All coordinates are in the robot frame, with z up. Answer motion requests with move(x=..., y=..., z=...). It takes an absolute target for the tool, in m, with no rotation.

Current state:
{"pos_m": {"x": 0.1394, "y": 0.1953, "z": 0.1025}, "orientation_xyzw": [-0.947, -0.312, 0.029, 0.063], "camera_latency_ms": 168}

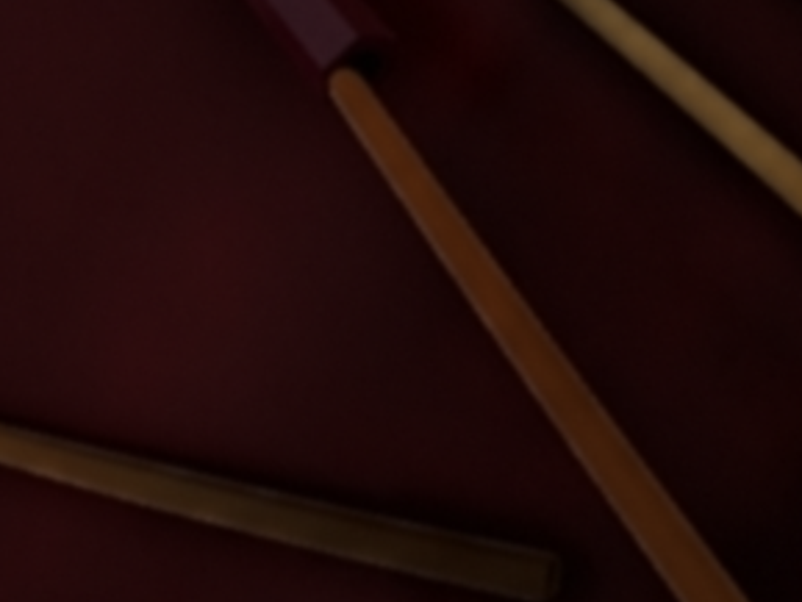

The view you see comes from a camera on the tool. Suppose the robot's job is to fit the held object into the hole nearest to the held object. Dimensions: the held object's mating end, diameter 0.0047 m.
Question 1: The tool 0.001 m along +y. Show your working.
Now at {"x": 0.1394, "y": 0.1953, "z": 0.1025}
Move by {"x": 0.0000, "y": 0.0010, "z": 0.0000}
x: 0.1394 + 0.0000 = 0.1394
y: 0.1953 + 0.0010 = 0.1963
z: 0.1025 + 0.0000 = 0.1025
Answer: move(x=0.1394, y=0.1963, z=0.1025)
